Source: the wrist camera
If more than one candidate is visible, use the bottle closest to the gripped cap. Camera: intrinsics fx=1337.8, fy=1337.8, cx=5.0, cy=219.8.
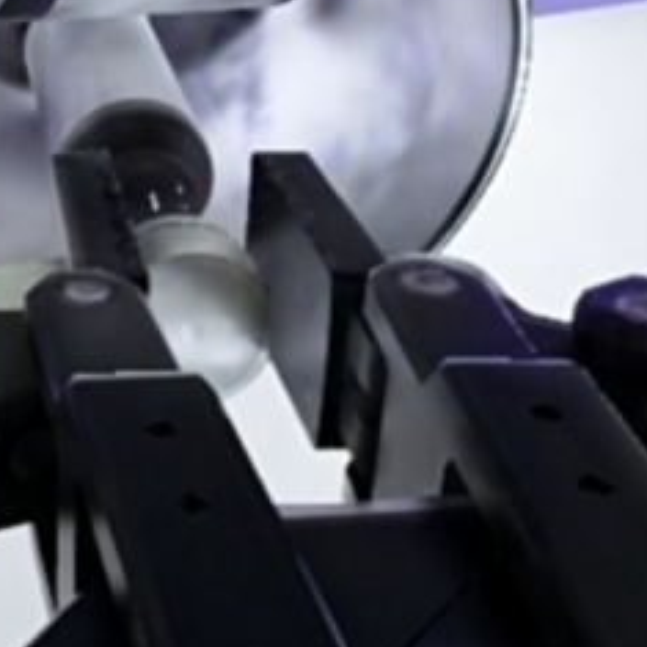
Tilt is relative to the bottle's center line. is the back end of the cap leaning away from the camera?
no
